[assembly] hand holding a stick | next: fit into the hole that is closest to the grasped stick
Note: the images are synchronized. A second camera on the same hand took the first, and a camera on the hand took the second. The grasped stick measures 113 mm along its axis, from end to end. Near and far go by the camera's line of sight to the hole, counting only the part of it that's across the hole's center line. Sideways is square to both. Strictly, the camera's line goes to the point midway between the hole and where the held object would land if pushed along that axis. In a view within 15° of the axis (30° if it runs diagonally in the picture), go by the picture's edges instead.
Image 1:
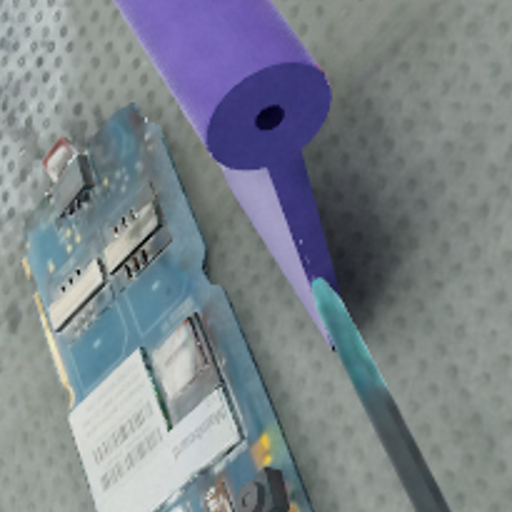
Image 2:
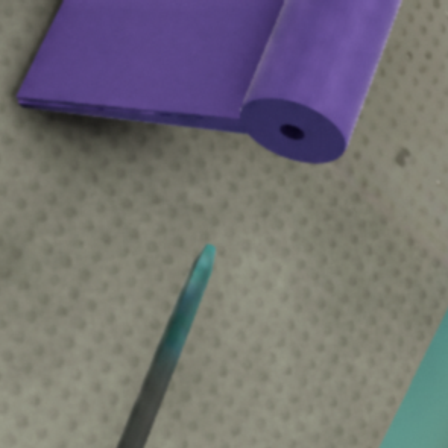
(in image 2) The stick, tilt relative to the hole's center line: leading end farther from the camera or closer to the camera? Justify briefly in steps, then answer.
Leading end at [209, 247]
30 mm back along its center line: [142, 415]
If it were straight, that would be at [140, 419]
The difference has a component of 3.9 px closer to the camera
At about 1.2 px/mm, that's 3.9 / 1.2 = 3.2 mm
Its tail end leans asin(3.2 / 30) = 6° that way, so its leading end points farther from the camera
Final answer: farther
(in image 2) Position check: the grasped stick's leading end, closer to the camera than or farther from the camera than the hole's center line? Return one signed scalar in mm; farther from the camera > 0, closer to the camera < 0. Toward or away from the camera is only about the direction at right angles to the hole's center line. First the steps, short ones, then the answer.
Image 2: leading end at [209, 247], hole at [292, 132]
Image 1: leading end at [317, 283], hole at [269, 118]
Let g be the gap along the axis, d the offset away from image 2's camera, and s the offset to the right in image 2
s ≈ -5.5 mm
In image 2 it looks 21.3 mm out along the axis: 0.87 g + 0.49 d + 0.01 s = 21.3
In image 1 it looks -6.9 mm across the axis (right is positive): 0.76 d + 0.65 s = -6.9
Solving: g = 27.0 mm, d = -4.4 mm
Final answer: -4.4
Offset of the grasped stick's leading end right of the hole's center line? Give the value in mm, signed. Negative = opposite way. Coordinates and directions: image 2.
-5.5
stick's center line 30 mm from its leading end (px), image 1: [405, 456]
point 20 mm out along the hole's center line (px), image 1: [334, 213]
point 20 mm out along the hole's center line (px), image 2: [252, 232]
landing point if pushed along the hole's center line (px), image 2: [266, 108]
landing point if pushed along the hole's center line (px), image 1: [233, 151]
